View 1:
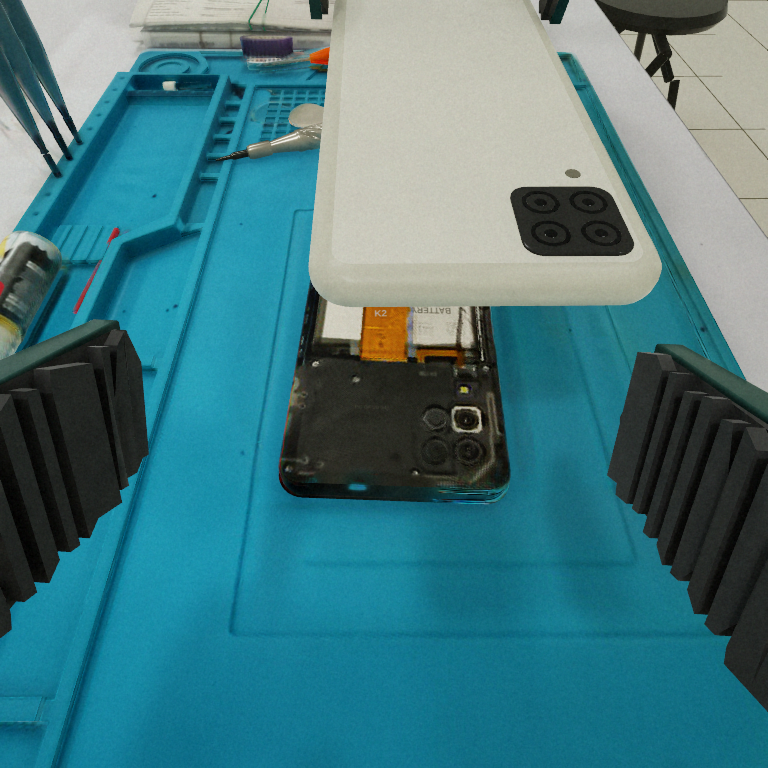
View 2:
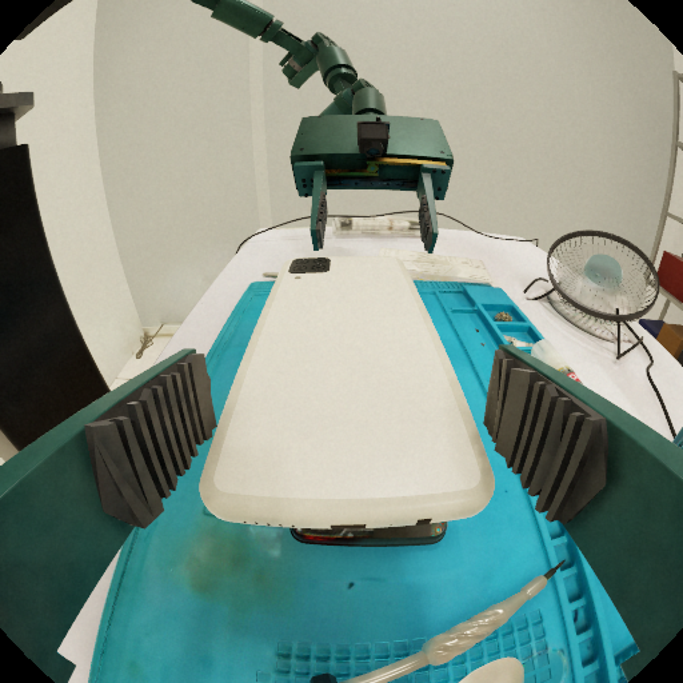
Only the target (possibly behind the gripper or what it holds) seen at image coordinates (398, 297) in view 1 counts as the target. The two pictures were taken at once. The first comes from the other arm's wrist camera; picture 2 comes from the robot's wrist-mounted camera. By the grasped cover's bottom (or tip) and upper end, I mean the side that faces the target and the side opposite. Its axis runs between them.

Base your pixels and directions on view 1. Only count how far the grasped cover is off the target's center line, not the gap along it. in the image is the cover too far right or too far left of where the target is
too far right
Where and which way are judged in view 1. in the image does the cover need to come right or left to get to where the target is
left
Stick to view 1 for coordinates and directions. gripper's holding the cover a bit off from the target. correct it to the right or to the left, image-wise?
to the left
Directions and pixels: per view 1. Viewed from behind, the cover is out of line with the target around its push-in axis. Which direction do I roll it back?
Clockwise
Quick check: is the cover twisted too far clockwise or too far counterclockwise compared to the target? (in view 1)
counterclockwise
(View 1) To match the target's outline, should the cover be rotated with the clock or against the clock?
with
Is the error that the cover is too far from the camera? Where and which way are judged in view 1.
Yes
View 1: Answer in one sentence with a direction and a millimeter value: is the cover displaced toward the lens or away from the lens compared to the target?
It is displaced 17.6 mm away from the lens.
